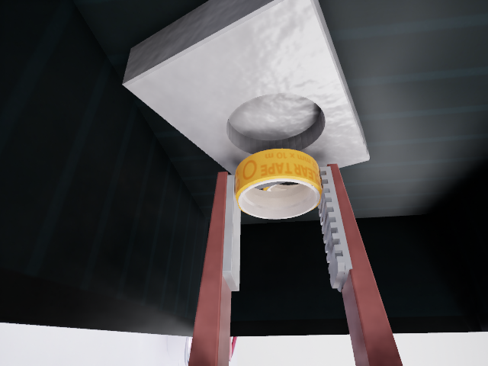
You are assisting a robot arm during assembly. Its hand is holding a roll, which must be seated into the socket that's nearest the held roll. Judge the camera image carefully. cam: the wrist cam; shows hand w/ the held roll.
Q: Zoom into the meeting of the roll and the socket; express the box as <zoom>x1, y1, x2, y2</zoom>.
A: <zoom>180, 60, 340, 220</zoom>
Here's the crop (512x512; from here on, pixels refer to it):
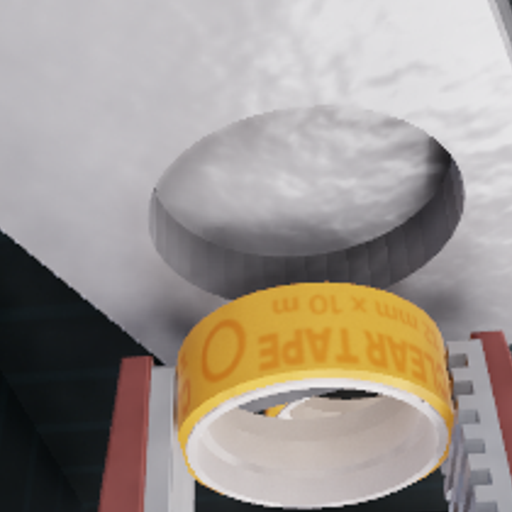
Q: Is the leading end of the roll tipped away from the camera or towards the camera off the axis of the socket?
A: Away
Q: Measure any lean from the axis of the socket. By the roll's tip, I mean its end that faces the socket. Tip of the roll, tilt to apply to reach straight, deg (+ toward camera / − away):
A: 4°
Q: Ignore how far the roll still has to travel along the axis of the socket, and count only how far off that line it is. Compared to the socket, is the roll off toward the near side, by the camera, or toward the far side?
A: Toward the far side, 21.3 mm.
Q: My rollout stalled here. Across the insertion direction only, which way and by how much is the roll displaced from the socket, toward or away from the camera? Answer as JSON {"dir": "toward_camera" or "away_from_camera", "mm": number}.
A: {"dir": "away_from_camera", "mm": 21.3}
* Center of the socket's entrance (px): x=304, y=221
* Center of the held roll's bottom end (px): x=308, y=360
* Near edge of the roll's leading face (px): x=301, y=277
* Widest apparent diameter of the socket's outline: 318 px
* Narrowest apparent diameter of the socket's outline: 199 px
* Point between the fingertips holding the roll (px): x=311, y=395
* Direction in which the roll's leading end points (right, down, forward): [0.00, -0.84, 0.54]
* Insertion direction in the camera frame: [-0.01, -0.88, 0.47]
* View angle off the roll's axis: 56°
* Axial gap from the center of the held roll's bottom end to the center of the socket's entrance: 6.1 mm
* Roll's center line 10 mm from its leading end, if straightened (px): x=314, y=429
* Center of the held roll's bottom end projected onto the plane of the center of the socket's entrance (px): x=305, y=321
